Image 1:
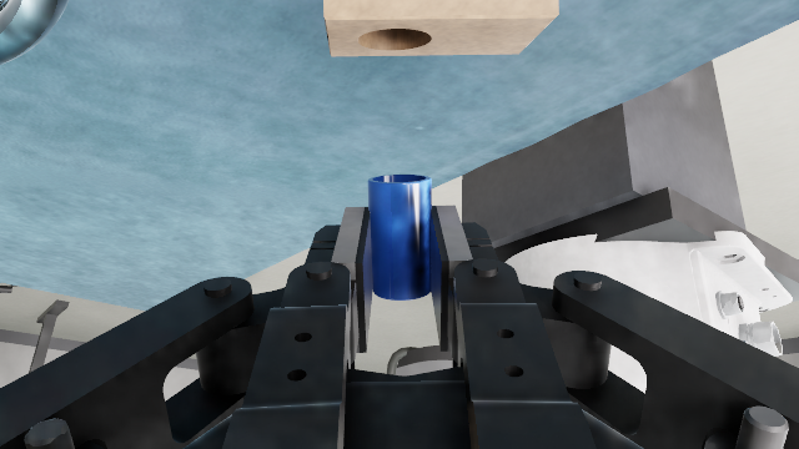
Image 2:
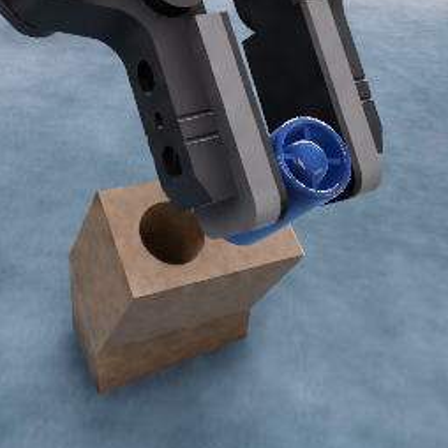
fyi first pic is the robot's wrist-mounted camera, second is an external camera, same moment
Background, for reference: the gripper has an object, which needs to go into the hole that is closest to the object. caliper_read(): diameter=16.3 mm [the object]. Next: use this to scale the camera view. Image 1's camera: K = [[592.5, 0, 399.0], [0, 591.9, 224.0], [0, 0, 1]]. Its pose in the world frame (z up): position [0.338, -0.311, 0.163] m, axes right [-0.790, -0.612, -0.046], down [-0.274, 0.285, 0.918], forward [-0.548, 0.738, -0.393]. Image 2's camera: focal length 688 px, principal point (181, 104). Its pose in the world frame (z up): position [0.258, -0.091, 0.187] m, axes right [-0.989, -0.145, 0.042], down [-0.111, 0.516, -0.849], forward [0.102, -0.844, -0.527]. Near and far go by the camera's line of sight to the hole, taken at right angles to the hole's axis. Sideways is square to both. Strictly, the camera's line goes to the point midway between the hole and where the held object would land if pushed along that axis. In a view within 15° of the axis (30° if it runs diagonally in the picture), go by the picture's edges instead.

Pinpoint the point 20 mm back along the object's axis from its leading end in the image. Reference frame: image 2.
(285, 176)
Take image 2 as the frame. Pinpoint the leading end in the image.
(238, 208)
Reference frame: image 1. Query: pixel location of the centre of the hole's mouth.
(394, 40)
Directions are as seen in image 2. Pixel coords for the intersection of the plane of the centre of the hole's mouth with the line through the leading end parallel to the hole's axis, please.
(190, 270)
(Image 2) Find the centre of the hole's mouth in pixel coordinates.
(172, 232)
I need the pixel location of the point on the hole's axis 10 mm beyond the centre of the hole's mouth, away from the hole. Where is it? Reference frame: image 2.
(184, 213)
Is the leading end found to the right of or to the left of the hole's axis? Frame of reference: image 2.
right
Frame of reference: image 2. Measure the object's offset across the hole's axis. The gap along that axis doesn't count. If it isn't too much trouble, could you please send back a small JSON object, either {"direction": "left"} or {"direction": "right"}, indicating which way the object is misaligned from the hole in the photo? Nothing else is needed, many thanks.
{"direction": "right"}
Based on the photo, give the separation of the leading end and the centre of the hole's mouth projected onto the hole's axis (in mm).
31.8 mm
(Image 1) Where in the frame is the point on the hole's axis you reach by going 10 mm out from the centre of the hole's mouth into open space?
(395, 82)
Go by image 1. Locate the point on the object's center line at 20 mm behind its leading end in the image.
(401, 254)
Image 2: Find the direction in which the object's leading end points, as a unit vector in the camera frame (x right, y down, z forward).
[-0.37, 0.42, 0.83]
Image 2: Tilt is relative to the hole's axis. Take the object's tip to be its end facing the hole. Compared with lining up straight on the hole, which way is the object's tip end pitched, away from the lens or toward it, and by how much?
Away from the lens, 7°
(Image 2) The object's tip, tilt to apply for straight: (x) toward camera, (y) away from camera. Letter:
x
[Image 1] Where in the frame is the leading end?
(399, 178)
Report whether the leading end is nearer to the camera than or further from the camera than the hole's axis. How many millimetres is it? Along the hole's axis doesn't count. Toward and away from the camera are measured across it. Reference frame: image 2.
nearer, 5.7 mm
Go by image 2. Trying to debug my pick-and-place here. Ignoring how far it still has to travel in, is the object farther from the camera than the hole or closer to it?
Closer
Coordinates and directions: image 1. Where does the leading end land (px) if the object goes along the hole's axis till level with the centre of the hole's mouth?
(395, 52)
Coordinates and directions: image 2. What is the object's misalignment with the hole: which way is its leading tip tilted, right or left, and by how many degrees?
Left, 9 degrees
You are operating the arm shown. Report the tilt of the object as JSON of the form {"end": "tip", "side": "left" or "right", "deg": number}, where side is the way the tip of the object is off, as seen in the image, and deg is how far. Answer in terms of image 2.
{"end": "tip", "side": "left", "deg": 9}
